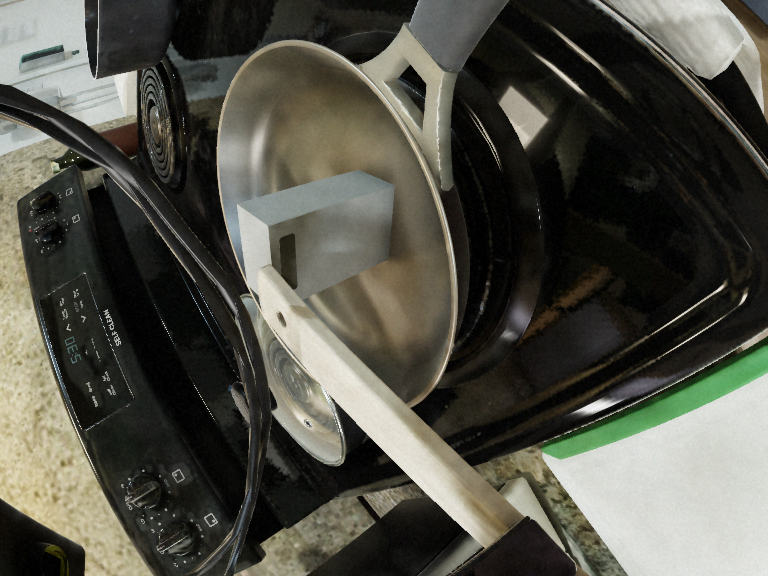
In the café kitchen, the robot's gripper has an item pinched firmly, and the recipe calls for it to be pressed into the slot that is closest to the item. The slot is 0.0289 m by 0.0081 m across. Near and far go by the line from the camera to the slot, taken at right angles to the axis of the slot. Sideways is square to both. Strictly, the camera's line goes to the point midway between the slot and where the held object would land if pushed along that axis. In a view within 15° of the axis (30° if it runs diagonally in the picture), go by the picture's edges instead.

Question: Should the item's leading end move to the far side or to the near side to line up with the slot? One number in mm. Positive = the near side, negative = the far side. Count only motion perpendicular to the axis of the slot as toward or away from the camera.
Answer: -4.5
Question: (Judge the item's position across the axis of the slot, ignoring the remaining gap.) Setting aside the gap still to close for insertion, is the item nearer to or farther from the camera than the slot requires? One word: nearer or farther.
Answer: nearer
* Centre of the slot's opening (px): (288, 264)
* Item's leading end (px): (263, 286)
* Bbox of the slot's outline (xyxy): [278, 232, 297, 294]
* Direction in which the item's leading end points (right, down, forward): [-0.65, -0.54, 0.53]
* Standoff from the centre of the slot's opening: 1.2 mm
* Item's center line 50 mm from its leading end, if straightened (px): (337, 352)
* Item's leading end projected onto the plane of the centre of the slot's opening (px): (261, 285)
